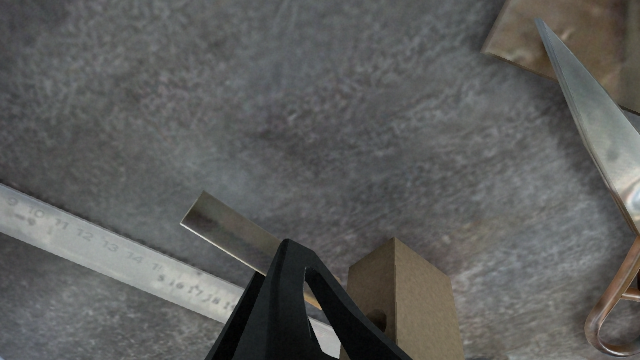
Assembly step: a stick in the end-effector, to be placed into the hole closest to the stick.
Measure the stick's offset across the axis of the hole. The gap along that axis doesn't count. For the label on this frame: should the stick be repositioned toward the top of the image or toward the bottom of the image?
Bottom
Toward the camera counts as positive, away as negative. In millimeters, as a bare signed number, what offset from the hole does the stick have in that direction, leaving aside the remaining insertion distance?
-9.3
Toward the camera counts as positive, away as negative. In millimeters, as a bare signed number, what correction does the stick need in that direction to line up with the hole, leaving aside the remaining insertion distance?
9.3
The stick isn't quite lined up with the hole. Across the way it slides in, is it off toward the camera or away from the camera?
away
